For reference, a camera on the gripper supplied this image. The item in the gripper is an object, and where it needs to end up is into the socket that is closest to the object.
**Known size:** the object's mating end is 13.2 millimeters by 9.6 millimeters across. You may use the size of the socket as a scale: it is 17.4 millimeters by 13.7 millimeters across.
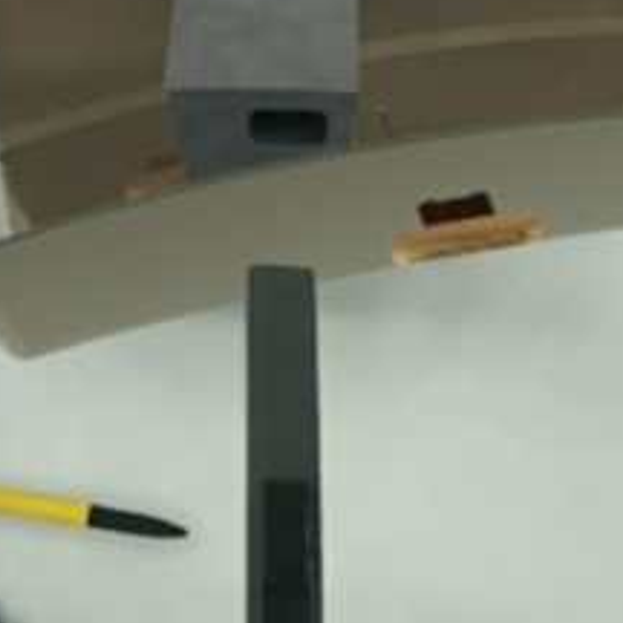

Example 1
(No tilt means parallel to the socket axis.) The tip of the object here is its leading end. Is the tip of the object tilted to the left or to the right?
The tip is tilted to the left.

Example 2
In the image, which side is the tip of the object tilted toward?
Left

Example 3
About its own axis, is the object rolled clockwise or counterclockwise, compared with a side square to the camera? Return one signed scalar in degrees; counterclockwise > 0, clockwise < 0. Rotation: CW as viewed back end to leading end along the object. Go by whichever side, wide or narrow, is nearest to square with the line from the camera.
-5

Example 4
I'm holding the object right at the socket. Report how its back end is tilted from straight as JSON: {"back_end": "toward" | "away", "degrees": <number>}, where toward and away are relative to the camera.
{"back_end": "toward", "degrees": 5}

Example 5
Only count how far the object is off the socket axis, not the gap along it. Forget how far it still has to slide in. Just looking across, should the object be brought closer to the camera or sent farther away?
farther away

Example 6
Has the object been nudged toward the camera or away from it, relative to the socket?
Toward it

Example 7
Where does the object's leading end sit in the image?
(279, 273)

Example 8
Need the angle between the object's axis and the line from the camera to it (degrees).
59°

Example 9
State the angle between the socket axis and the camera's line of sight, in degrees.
55°

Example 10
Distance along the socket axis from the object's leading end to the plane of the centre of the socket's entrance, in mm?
42 mm

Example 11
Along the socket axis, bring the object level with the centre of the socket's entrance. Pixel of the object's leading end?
(287, 103)
